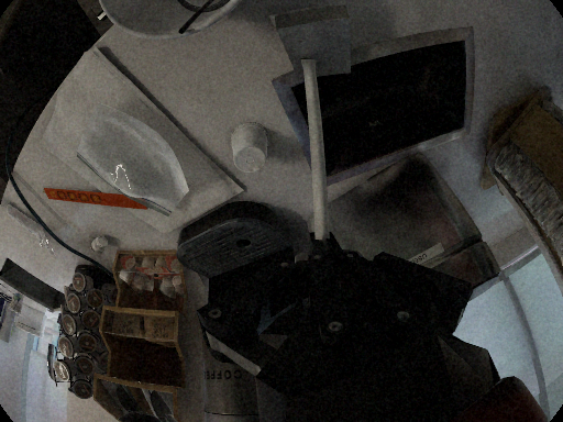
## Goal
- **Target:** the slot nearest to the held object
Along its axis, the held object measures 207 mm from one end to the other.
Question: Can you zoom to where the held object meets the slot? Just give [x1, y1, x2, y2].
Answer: [260, 10, 370, 120]
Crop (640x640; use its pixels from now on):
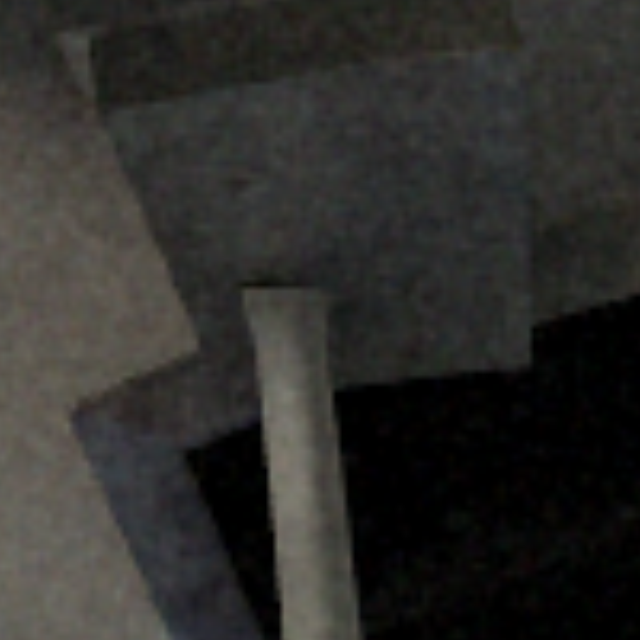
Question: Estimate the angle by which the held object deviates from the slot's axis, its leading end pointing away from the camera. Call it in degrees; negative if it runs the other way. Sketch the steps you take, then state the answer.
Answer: If it were straight, the held object would be seen about 53° from end-on
It's seen about 49° from end-on
Its rear end leans 53 - 49 = 4° toward the camera, so its leading end points away from the camera
Answer: +4
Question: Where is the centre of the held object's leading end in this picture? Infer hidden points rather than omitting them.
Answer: (284, 288)
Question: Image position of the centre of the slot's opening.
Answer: (272, 289)
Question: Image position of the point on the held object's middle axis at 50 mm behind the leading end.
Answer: (317, 573)
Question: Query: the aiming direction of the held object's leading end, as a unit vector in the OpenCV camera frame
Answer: [-0.04, -1.00, 0.08]
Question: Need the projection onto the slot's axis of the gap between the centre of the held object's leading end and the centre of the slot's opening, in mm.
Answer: 2.3 mm
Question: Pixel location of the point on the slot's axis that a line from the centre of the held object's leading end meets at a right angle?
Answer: (274, 301)
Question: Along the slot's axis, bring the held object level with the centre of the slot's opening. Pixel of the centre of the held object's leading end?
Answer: (282, 276)
